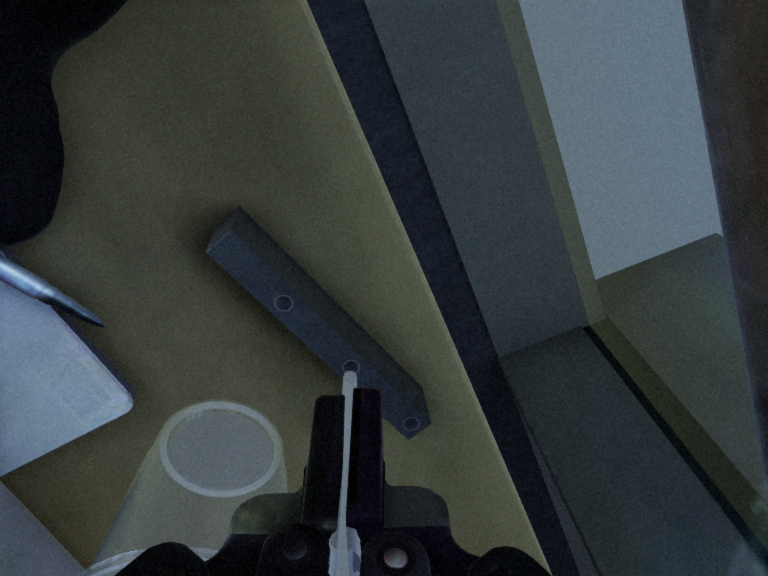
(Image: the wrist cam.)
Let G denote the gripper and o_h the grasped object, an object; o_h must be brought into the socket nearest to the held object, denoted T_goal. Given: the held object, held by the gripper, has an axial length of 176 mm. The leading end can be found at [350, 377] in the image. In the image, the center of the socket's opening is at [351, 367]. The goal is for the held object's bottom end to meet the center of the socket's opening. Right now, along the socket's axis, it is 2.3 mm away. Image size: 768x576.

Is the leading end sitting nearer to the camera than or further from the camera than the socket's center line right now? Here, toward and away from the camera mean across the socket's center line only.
Further
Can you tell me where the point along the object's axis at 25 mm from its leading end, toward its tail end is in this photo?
[349, 388]
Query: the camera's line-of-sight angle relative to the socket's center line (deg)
32.5
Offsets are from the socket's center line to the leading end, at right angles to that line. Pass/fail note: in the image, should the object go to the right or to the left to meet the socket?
To the right
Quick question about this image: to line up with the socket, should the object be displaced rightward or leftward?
It should be displaced rightward.
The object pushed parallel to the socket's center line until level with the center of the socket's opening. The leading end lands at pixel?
[349, 374]
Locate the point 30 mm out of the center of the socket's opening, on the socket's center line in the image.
[354, 407]
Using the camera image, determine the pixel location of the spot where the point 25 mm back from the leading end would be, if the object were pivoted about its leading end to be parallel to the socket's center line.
[352, 411]
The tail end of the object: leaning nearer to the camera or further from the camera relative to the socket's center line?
Nearer
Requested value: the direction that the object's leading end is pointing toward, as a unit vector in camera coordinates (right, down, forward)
[-0.05, -0.04, 1.00]
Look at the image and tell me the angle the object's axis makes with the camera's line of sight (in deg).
10.4
